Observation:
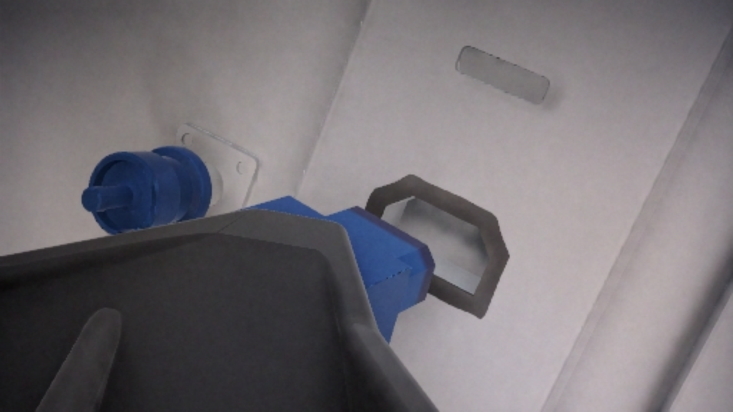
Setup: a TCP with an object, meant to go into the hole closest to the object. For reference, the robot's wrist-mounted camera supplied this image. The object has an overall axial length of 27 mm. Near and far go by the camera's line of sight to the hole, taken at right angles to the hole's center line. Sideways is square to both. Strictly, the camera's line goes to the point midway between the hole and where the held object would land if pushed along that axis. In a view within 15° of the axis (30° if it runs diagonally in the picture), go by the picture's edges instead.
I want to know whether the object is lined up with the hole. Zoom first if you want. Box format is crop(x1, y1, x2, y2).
crop(250, 90, 530, 370)
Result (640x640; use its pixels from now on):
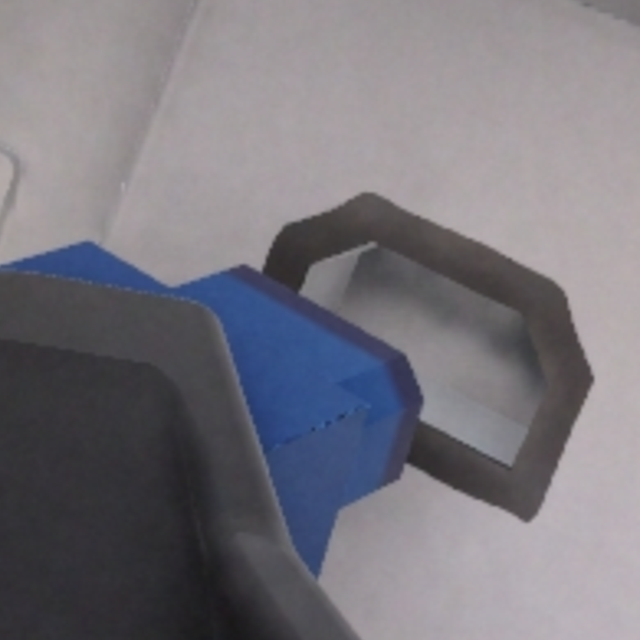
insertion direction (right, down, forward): [0.37, -0.09, 0.93]
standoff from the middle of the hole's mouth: 13 mm
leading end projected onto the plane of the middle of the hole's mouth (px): (377, 334)
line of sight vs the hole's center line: 18.6°
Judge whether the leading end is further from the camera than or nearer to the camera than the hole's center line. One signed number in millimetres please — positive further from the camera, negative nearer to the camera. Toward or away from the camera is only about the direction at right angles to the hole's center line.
2
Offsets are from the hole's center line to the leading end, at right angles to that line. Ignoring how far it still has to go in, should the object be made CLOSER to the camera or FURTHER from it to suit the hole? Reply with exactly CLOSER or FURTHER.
CLOSER
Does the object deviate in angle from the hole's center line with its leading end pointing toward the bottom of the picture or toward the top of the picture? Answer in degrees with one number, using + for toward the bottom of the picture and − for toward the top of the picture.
0.0
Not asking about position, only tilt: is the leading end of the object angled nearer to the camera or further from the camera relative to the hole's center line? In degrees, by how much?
18.9° nearer
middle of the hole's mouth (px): (416, 343)
